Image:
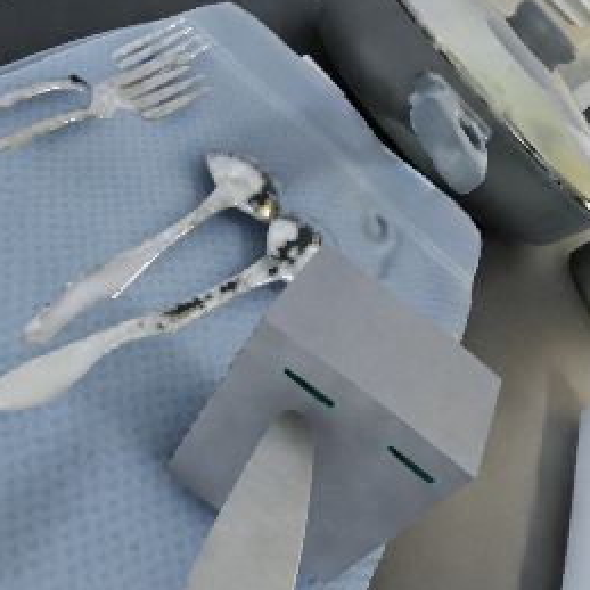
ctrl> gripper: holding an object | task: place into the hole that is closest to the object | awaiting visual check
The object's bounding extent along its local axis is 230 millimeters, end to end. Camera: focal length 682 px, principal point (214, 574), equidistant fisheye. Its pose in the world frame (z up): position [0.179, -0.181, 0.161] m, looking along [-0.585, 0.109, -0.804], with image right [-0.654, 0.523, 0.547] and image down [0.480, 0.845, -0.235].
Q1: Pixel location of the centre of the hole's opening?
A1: (308, 388)
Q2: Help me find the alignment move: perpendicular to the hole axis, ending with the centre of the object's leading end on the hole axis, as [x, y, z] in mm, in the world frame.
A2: [0.9, -2.5, 4.7]
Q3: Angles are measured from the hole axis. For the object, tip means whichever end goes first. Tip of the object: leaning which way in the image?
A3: Left
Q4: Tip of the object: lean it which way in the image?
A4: Right
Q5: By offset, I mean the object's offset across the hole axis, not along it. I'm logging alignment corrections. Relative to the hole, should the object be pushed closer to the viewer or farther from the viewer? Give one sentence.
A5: It should be pushed closer to the viewer.
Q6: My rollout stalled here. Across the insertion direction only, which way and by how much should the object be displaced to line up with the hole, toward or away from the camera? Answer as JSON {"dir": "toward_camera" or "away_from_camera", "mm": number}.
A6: {"dir": "toward_camera", "mm": 5}
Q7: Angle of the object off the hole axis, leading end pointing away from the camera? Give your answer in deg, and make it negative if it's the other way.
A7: 9
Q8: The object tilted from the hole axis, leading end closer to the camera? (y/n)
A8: No
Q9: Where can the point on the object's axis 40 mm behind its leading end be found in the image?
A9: (257, 547)
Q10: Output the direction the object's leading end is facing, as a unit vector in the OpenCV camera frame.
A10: [0.26, -0.73, 0.63]
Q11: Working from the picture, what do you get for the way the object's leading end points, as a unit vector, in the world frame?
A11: [-0.89, -0.41, -0.19]
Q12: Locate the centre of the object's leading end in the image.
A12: (298, 413)
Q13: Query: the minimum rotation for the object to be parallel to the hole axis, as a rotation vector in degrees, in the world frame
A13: [-4, 10, -5]
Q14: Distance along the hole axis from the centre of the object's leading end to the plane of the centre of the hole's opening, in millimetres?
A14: 3 mm
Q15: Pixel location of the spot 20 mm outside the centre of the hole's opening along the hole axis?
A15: (271, 447)
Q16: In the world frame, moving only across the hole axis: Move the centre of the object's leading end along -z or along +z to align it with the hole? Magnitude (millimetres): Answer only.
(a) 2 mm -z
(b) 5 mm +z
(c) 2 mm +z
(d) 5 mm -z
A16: b
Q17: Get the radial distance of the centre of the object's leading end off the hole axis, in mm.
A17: 5 mm
